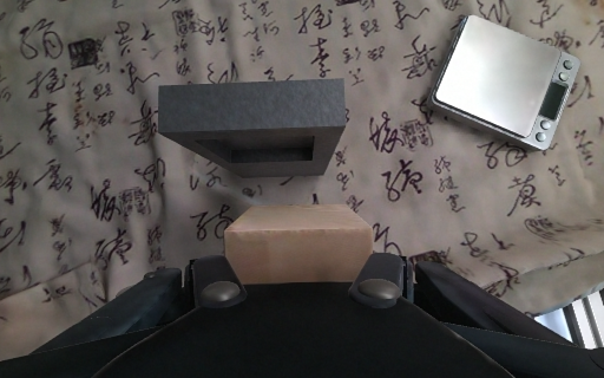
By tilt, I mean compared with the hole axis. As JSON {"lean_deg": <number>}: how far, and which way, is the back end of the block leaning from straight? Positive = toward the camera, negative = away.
{"lean_deg": -11}

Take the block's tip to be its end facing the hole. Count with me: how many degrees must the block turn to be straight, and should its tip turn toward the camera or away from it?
11 degrees, away from the camera.

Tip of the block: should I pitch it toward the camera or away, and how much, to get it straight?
Away, 11°

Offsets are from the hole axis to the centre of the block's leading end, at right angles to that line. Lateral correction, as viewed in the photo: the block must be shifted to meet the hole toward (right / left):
Left

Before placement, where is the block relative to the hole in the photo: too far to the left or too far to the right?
It's too far to the right.

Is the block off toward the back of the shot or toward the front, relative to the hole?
Toward the front
